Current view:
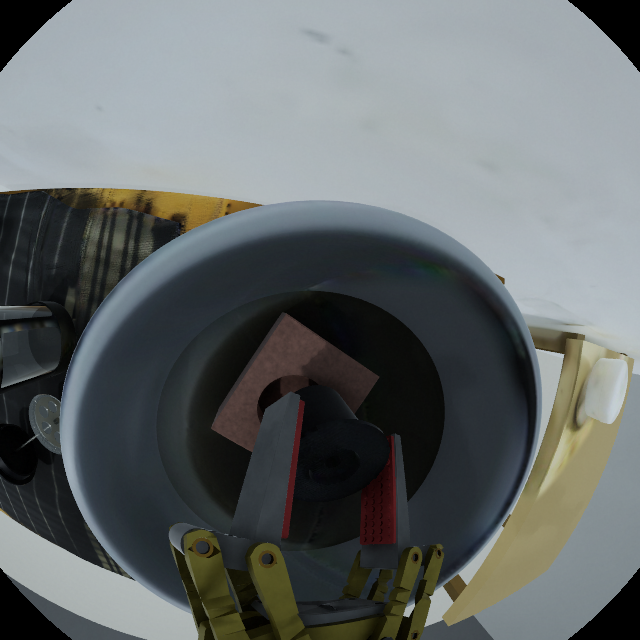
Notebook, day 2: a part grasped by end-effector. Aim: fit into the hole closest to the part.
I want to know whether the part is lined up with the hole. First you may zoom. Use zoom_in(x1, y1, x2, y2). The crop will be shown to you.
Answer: zoom_in(190, 310, 380, 500)
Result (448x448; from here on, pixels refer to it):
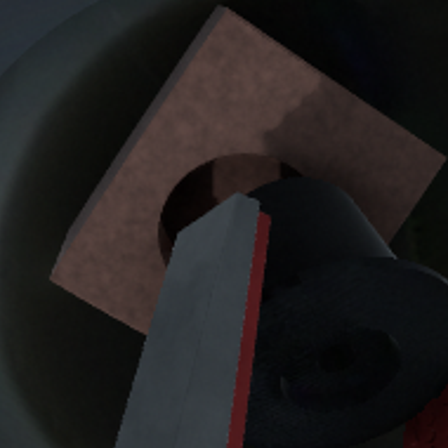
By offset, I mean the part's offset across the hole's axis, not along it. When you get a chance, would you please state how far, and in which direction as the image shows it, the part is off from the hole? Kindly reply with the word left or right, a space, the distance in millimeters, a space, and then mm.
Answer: right 10 mm
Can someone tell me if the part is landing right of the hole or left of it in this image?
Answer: It's landing right of it.
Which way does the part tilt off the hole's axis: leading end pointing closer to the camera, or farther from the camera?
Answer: Closer
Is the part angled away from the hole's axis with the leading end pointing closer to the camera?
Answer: Yes
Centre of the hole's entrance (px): (243, 234)
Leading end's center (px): (290, 240)
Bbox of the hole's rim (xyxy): [158, 153, 326, 309]
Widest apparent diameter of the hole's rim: 169 px
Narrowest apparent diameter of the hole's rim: 155 px
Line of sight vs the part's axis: 39°
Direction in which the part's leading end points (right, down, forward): [-0.24, -0.30, 0.92]
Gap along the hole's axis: 7 mm
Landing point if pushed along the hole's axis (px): (285, 230)
